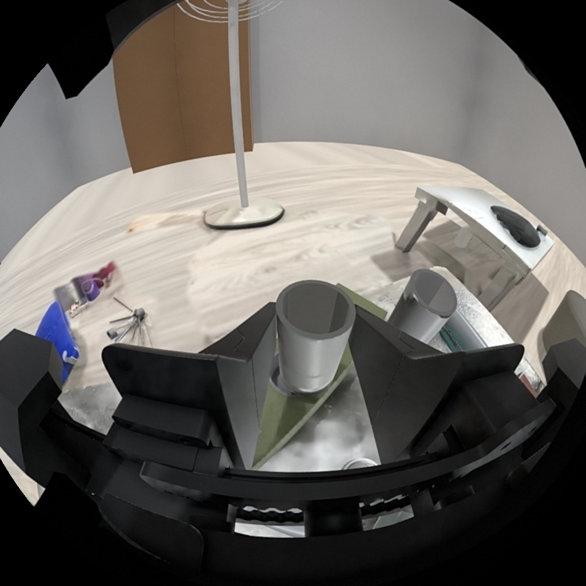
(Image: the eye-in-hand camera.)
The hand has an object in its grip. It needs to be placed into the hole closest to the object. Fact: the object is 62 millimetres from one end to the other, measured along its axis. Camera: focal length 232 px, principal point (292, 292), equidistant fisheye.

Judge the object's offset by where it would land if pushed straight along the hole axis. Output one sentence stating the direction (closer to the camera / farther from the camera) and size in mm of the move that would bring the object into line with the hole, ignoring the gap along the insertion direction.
Move it 5.2 mm farther from the camera.
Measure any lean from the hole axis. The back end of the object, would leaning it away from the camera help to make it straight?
No
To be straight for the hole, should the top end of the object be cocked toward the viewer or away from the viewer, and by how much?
Toward the viewer, 2°
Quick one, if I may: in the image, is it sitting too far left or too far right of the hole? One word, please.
right
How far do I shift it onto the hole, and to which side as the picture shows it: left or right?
7.6 mm to the left
